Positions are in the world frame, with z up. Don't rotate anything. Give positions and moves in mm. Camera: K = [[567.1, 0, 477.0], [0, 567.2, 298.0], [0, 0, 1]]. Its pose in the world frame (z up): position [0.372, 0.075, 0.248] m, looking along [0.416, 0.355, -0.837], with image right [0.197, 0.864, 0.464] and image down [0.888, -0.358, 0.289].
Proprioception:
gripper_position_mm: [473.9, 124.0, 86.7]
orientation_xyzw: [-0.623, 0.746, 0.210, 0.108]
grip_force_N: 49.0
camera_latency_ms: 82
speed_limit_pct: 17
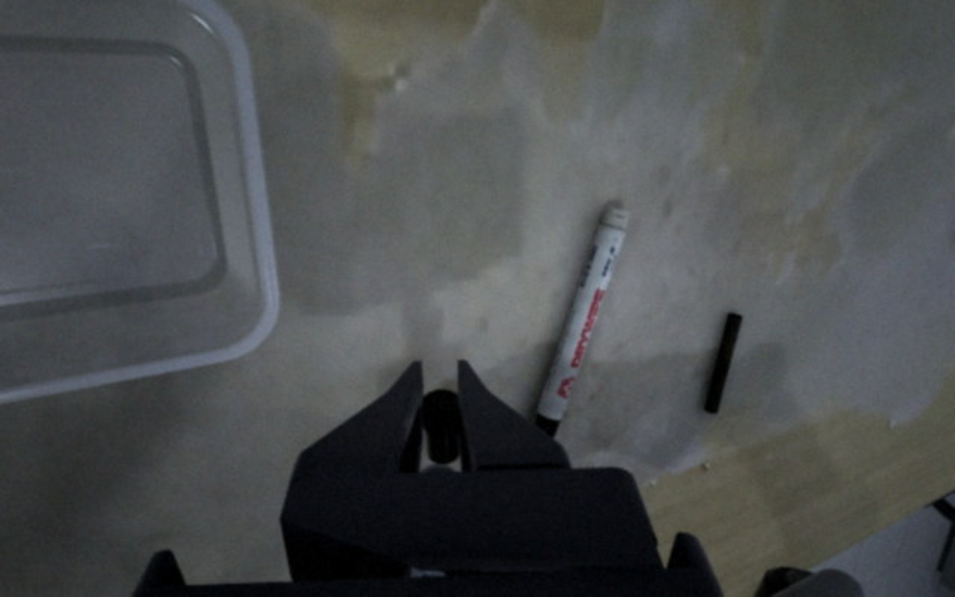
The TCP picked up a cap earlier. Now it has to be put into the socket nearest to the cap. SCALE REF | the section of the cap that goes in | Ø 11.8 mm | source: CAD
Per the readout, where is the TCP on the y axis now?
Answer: 124.0 mm
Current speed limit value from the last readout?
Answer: 17%
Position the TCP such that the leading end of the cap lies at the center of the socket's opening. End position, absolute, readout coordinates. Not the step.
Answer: [483.1, 120.9, 85.0]
